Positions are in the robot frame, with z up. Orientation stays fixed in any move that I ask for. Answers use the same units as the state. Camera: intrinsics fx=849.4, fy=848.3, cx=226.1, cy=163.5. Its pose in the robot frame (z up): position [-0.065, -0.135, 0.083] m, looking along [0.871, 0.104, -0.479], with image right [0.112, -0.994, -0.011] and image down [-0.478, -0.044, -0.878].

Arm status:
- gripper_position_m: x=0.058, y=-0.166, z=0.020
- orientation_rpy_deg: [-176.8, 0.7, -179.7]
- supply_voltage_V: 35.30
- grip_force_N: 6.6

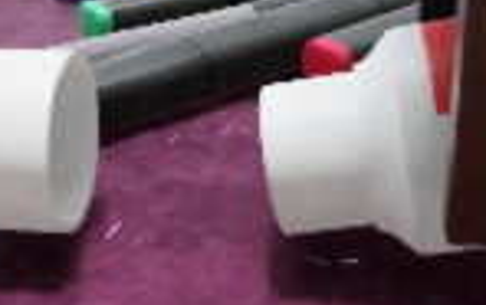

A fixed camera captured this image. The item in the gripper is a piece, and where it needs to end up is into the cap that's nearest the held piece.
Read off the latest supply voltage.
35.30 V
